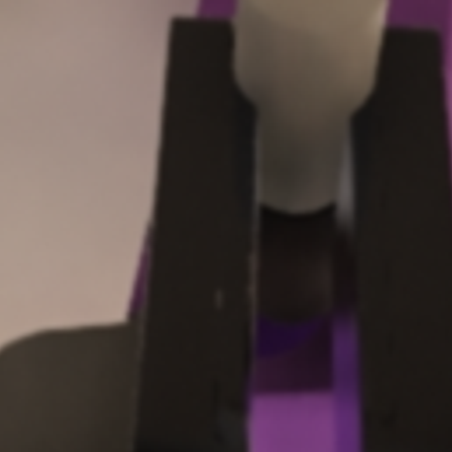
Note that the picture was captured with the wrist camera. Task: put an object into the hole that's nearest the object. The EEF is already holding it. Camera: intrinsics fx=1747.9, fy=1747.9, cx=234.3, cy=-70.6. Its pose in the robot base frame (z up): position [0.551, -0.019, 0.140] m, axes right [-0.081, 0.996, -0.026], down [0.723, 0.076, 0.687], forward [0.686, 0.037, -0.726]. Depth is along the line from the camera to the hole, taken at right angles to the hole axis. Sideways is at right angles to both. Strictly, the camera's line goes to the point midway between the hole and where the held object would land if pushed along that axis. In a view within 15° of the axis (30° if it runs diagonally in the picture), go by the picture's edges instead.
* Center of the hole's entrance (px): x=271, y=303
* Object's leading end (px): x=291, y=274
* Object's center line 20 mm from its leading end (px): x=293, y=158
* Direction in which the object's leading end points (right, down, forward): [0.02, 0.60, 0.80]
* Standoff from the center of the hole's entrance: 3.3 mm
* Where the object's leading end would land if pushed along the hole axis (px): x=304, y=295
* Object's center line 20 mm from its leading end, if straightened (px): x=202, y=132
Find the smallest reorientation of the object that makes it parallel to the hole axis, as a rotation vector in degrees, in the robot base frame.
[4, -9, 21]
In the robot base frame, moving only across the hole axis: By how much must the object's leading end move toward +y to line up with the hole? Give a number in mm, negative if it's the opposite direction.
-2.8
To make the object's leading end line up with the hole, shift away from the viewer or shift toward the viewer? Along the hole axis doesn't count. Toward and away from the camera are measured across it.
Away
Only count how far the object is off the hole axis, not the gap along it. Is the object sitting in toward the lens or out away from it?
in
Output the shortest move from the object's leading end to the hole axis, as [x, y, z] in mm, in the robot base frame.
[1.4, -2.8, 0.1]
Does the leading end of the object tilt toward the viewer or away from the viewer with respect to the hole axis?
Away
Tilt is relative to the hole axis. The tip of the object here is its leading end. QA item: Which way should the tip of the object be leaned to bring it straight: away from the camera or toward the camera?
The tip should be leaned 19° toward the camera.
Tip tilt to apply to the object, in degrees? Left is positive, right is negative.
-14°
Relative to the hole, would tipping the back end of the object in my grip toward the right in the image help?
No
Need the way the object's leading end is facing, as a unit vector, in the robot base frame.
[0.98, 0.09, -0.17]
